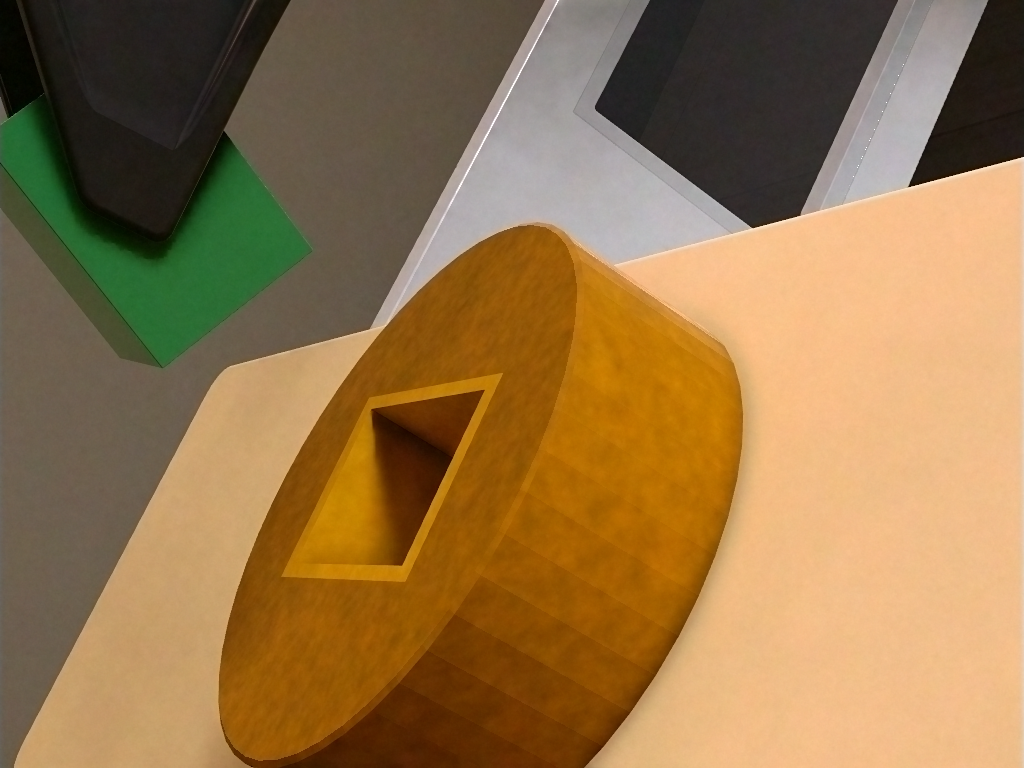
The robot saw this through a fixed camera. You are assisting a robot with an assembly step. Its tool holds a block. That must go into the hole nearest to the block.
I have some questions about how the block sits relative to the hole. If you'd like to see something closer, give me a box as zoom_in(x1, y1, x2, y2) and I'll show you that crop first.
zoom_in(0, 110, 630, 740)
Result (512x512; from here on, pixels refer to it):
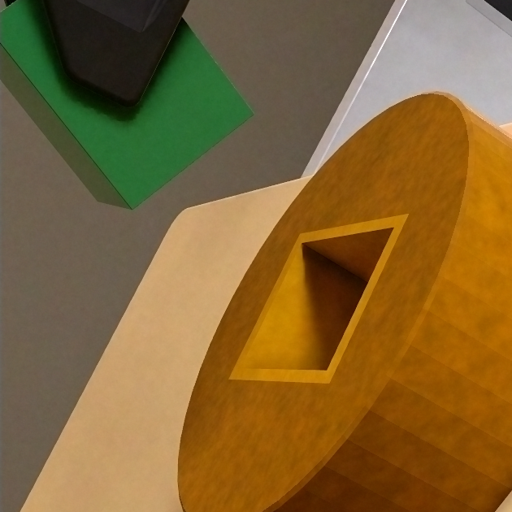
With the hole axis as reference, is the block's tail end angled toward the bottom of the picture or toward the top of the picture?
up
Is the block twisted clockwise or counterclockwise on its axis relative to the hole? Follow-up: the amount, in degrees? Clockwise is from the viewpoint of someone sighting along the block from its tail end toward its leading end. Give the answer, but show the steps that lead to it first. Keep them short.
Across its leading end, its midline runs from (113,205) to (228,116)
Matched to the hole, that would run from (116,205) to (224,117)
So it's rolled about 11° clockwise
Answer: clockwise, 11°
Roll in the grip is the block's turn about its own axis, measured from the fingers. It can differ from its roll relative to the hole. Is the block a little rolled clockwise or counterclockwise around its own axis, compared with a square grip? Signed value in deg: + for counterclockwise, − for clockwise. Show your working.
Across its leading end, its midline runs from (113,205) to (228,116)
Square in the fingers, that would run from (114,205) to (228,116)
So it's rolled about 1° clockwise
Answer: -1
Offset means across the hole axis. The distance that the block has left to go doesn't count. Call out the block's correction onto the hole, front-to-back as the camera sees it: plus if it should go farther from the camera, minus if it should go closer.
-7.8 mm
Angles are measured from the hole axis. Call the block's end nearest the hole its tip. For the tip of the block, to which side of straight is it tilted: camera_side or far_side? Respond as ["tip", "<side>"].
["tip", "camera_side"]
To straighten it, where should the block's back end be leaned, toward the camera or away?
It should be leaned toward the camera.
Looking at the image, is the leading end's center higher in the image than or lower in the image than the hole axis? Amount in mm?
higher, 8.8 mm
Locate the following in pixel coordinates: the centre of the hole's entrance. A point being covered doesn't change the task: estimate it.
(313,301)
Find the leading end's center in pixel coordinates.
(171,160)
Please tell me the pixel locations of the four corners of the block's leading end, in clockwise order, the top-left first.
(97,202), (205,118), (254,113), (132,210)
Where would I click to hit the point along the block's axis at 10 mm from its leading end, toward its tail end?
(136,115)
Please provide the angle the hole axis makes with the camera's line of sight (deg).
70°
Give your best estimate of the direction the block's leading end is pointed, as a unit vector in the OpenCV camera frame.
[0.57, 0.78, 0.26]
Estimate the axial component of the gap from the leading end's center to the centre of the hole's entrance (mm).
33.7 mm
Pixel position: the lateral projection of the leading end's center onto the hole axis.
(154,208)
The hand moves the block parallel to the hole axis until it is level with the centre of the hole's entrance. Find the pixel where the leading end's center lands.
(325,252)
